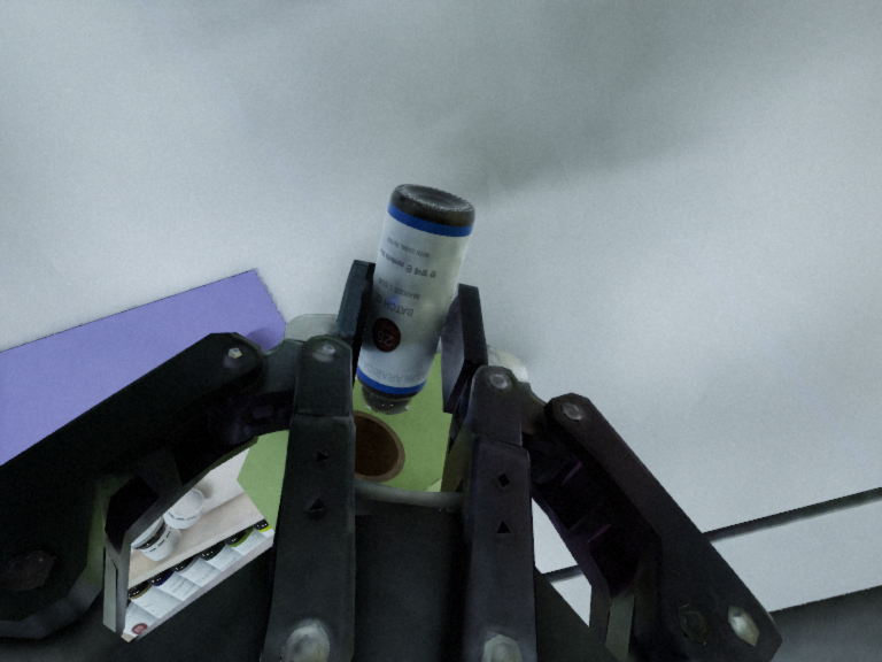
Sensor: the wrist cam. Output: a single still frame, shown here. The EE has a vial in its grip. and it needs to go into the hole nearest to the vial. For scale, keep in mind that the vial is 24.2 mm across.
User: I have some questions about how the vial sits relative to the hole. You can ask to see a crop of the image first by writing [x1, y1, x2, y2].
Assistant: [160, 110, 660, 610]
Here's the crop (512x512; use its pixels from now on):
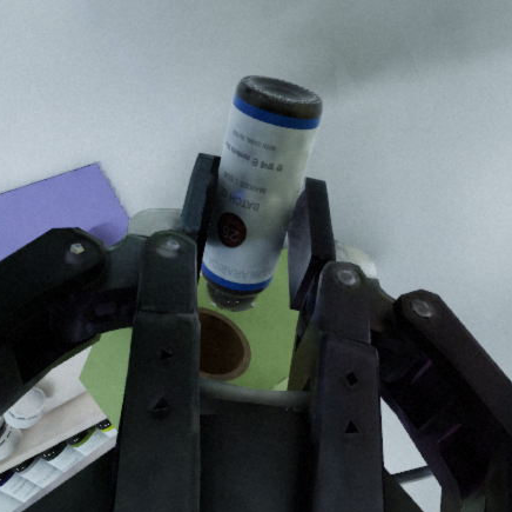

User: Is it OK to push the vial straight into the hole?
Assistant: No. Tilt the vial's rear end 12° to the right and 4° further from the camera, pivoting on its leading end. Then slide it straight in.

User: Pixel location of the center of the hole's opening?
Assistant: (208, 341)

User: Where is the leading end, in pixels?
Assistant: (231, 293)

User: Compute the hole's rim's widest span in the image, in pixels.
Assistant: 79

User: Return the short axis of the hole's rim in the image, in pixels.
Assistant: 56

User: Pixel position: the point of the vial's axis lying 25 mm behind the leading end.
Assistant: (246, 231)

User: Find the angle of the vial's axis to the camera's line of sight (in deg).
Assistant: 51

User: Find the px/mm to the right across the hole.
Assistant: 2.8

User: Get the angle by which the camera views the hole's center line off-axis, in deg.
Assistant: 48

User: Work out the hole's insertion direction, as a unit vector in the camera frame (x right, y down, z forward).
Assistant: [-0.47, 0.78, 0.42]

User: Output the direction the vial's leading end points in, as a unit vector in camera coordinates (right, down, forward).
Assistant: [-0.25, 0.84, 0.48]

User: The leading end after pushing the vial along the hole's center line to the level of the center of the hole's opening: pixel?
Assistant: (203, 340)
